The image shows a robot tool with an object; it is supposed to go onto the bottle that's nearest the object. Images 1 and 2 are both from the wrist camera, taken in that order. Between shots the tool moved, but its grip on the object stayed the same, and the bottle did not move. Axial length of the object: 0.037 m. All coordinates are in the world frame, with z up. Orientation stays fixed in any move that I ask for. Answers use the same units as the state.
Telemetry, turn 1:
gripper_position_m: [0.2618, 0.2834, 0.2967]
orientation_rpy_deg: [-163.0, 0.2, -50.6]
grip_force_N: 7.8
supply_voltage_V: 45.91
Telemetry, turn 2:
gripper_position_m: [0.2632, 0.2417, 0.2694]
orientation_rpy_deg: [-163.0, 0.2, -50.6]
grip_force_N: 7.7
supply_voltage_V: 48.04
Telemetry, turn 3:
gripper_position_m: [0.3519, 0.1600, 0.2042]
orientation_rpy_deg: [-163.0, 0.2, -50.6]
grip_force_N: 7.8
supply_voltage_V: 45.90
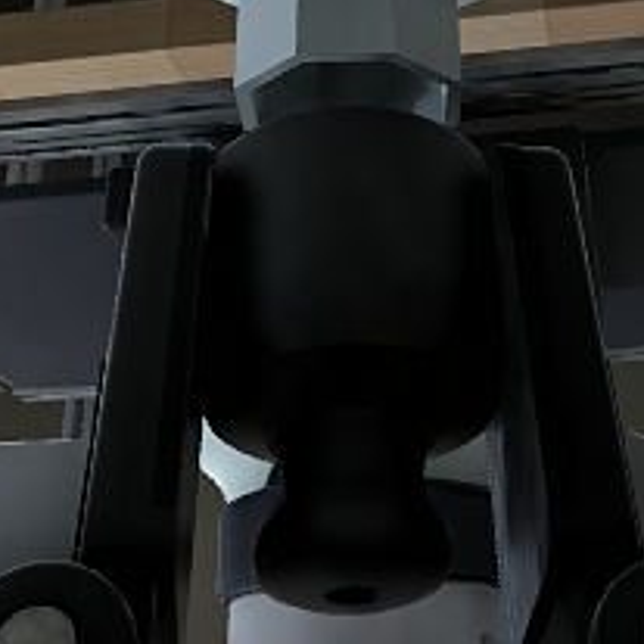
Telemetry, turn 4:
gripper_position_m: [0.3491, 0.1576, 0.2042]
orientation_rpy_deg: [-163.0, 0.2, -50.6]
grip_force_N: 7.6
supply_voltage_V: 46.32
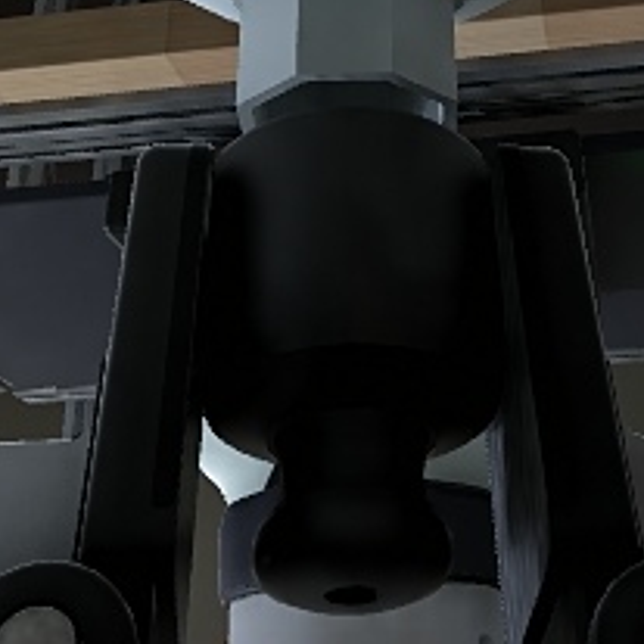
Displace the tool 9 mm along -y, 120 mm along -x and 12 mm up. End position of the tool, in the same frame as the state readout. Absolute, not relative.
[0.2291, 0.1486, 0.2162]
